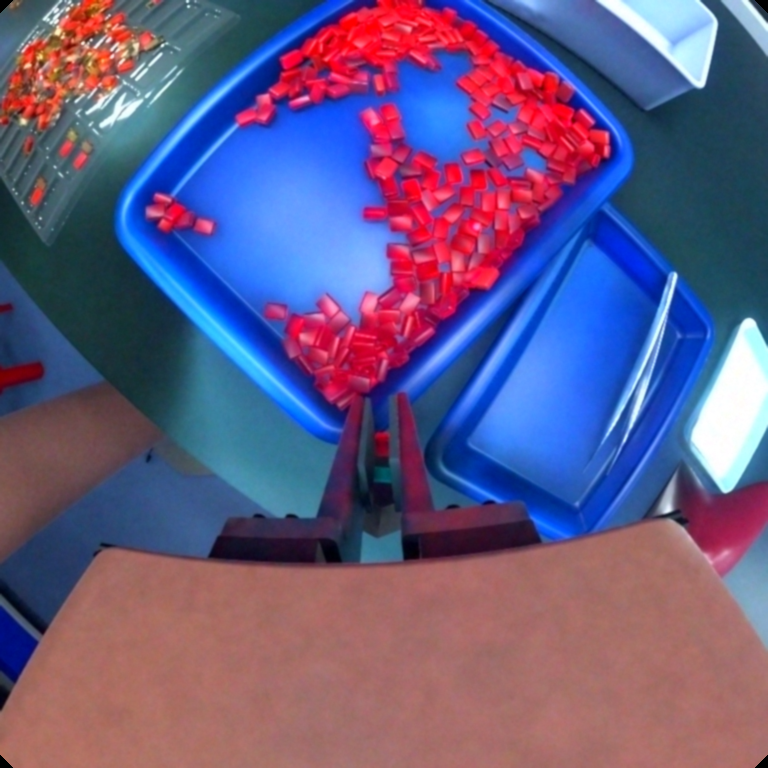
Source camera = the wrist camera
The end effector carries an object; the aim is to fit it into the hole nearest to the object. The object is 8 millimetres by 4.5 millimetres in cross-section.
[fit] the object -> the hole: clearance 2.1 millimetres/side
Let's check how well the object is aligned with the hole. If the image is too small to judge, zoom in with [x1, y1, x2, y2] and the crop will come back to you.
[340, 410, 440, 510]
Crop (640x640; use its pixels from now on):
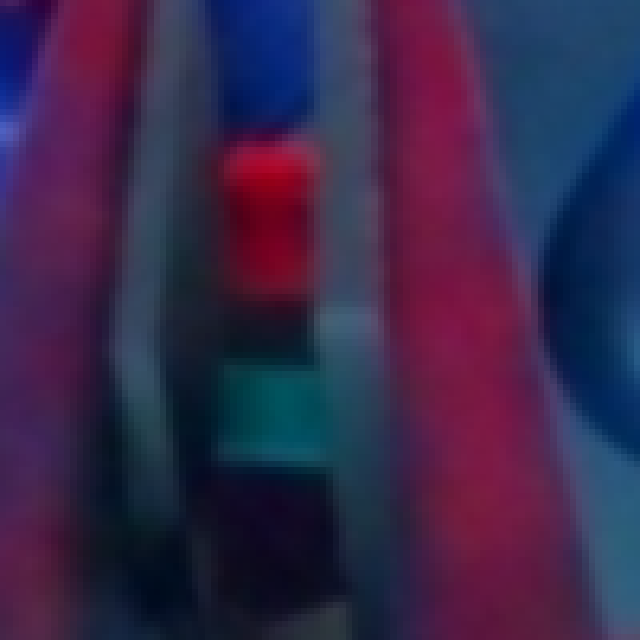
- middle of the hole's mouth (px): (271, 414)
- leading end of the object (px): (275, 269)
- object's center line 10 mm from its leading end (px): (289, 179)
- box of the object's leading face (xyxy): [215, 240, 334, 298]
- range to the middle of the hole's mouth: 16.0 cm
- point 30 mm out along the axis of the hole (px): (324, 46)
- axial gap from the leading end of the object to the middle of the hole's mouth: 8 mm
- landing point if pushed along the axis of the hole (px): (261, 364)
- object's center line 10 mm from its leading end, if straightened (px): (291, 149)

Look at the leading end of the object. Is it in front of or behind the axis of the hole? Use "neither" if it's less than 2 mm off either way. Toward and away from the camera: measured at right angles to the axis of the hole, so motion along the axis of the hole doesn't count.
behind

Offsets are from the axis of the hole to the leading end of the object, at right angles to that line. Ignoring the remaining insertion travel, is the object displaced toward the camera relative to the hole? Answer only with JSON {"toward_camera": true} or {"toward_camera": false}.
{"toward_camera": false}

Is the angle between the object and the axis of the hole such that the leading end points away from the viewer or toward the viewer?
away

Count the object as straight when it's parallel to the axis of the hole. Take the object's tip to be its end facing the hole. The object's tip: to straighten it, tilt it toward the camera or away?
Toward, by 16°.

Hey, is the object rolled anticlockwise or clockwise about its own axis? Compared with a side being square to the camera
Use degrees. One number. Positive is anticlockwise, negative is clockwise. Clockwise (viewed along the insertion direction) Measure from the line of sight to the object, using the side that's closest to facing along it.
9
